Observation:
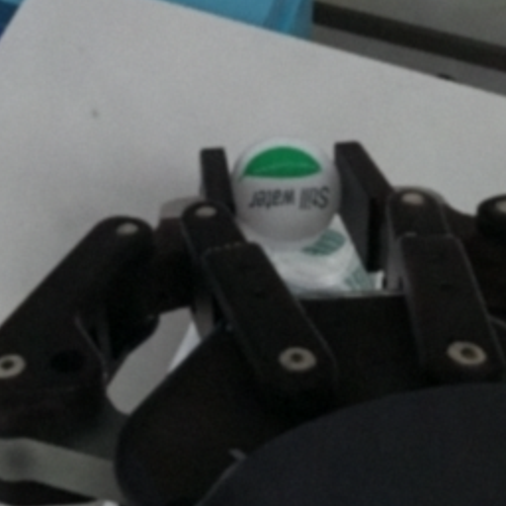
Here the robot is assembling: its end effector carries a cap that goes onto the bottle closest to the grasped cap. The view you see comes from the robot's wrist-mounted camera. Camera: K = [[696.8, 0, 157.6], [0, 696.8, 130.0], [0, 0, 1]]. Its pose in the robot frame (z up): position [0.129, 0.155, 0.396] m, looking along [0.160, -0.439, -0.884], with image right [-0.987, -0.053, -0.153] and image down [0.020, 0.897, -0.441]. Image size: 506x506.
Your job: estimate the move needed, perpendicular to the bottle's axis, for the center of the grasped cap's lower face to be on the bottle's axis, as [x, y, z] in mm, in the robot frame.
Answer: [-10.6, 5.3, 0.0]

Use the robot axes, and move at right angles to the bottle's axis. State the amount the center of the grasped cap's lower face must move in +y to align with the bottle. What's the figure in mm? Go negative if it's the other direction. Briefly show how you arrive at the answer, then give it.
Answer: Move right ≈ 11.0 mm, along [-1.00, 0.10, 0.00]
Move away from the camera ≈ -4.2 mm, along [-0.10, -1.00, 0.00]
y: 11.0 × 0.1 + -4.2 × -1.0 = 5.3 mm
=> +5.3

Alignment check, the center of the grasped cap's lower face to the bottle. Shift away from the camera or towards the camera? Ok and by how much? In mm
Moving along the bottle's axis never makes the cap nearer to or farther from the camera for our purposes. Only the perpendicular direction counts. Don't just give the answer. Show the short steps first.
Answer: Leading end at [279, 199], bottle at [315, 221]
Gap along the axis ≈ 4.9 mm
Pushed straight on, it lands at [279, 204]
Its miss has a component of 13.2 px away from the camera
Scale that way ≈ 3.1 px/mm
Offset = 13.2 / 3.1 = 4.3 mm
=> towards, 4.3 mm

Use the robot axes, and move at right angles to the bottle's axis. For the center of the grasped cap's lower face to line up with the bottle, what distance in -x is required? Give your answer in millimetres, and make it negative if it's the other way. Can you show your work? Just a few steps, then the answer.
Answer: Move right ≈ 11.0 mm, along [-1.00, 0.10, 0.00]
Move away from the camera ≈ -4.2 mm, along [-0.10, -1.00, 0.00]
x: 11.0 × -1.0 + -4.2 × -0.1 = -10.6 mm
=> +10.6

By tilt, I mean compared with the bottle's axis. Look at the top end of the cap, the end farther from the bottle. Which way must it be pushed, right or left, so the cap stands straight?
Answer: Left

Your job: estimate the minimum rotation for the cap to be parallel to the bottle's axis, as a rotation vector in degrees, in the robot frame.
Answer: [7, 6, 0]

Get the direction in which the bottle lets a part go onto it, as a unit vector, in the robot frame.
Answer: [0.00, 0.00, -1.00]

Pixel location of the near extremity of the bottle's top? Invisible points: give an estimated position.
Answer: [312, 262]

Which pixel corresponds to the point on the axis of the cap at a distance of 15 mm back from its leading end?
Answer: [285, 186]

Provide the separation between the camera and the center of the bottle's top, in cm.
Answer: 21.8 cm

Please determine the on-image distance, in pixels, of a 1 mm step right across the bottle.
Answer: 3.4

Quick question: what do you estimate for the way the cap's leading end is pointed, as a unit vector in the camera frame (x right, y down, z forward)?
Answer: [0.05, 0.33, 0.94]

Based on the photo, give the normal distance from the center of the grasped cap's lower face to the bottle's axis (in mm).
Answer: 11.8 mm
